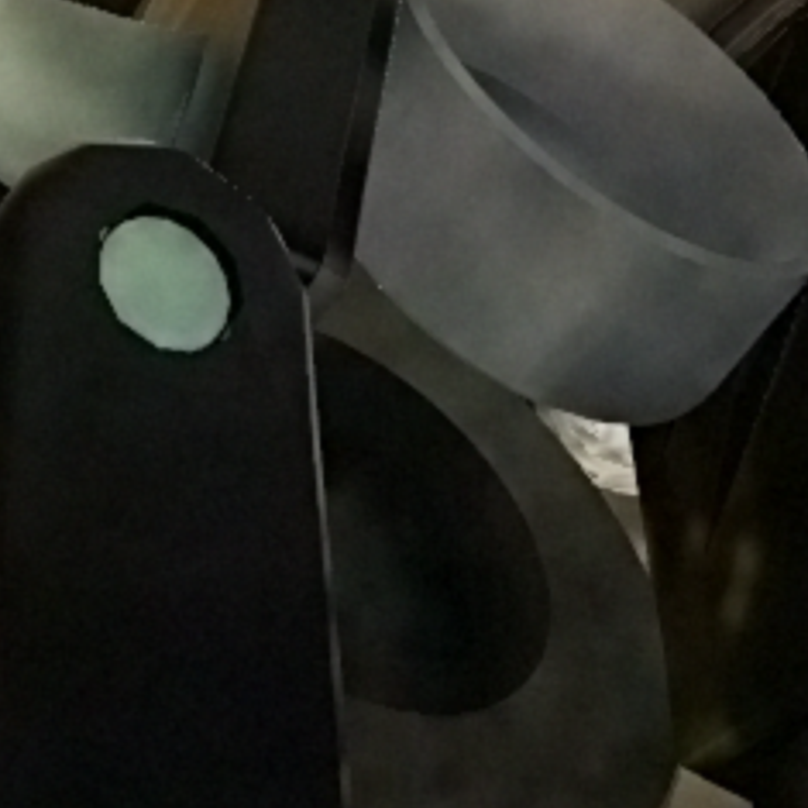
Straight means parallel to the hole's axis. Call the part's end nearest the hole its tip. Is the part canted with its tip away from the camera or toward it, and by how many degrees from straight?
Tip away from the camera, 6°

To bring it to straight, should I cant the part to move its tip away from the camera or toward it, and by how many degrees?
Tip toward the camera, 6°

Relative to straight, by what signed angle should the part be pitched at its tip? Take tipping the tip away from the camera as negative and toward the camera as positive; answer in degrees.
+6°

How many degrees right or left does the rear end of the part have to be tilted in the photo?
4° left.

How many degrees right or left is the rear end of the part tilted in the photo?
4° right.
